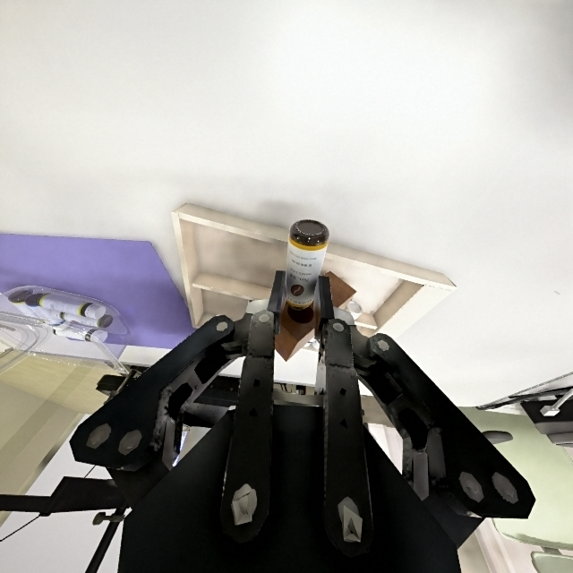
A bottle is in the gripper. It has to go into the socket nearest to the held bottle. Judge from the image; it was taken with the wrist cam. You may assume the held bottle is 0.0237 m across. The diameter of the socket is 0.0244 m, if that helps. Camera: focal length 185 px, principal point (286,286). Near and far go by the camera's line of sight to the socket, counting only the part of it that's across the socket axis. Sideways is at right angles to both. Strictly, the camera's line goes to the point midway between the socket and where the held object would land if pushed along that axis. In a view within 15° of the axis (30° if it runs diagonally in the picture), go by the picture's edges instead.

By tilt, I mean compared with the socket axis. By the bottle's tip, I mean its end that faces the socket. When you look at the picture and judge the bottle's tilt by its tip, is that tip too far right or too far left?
The tip is too far right.
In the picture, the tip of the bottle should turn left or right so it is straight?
left
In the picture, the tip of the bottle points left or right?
right
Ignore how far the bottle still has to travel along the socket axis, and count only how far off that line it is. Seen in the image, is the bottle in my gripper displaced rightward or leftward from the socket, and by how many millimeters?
Leftward, 5 mm
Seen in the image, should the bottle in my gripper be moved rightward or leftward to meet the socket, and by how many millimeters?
Rightward, 5 mm
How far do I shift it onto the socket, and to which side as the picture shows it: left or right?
5 mm to the right
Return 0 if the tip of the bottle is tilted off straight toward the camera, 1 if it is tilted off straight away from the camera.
1
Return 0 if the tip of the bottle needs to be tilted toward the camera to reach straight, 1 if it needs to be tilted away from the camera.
0
